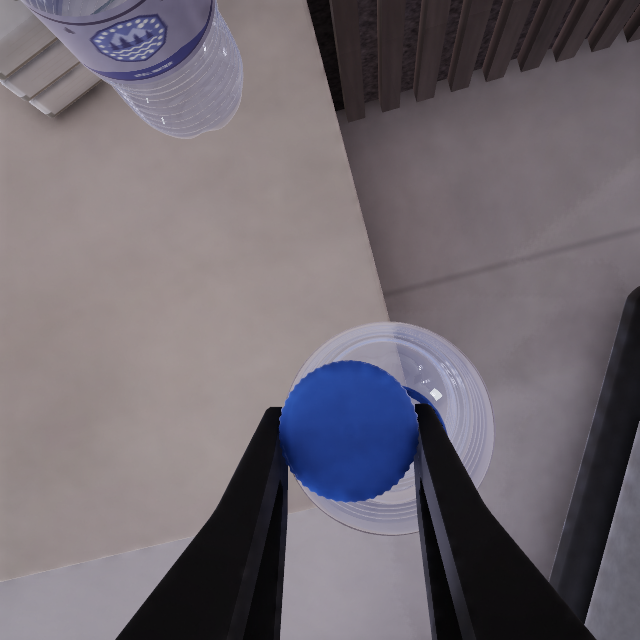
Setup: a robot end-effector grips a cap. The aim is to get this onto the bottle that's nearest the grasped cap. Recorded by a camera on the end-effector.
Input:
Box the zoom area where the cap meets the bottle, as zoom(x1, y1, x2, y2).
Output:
zoom(130, 260, 490, 620)
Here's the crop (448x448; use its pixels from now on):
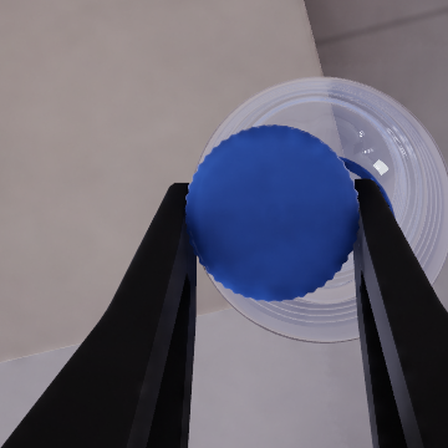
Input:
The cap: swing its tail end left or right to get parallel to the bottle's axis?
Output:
Left
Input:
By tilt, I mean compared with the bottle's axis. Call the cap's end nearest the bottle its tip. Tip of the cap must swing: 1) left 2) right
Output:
2
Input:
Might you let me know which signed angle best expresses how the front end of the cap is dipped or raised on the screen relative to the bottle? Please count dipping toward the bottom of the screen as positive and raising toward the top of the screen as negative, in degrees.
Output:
+2.9°
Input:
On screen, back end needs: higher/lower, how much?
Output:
Lower, 2.9°
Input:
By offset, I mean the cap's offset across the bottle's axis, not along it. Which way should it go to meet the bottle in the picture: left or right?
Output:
Right
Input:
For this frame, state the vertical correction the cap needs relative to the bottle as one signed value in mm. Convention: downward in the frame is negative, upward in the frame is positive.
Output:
-6 mm
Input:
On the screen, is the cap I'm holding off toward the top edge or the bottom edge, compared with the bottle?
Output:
top
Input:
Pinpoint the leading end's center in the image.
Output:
(272, 209)
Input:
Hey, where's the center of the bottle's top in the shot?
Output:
(323, 234)
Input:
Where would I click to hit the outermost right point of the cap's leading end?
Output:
(357, 209)
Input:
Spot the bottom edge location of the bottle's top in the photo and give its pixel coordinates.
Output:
(323, 303)
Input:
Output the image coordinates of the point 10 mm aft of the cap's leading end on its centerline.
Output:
(271, 212)
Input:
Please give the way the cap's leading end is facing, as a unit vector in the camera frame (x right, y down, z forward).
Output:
[0.06, 0.12, 0.99]
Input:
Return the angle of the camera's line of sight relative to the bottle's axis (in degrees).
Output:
7.4 degrees
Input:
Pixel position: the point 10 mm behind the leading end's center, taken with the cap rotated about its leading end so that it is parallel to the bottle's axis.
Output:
(270, 215)
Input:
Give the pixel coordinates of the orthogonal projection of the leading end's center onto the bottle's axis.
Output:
(324, 244)
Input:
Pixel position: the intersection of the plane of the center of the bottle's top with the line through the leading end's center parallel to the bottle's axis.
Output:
(275, 202)
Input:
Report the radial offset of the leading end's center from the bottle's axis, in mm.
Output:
11 mm
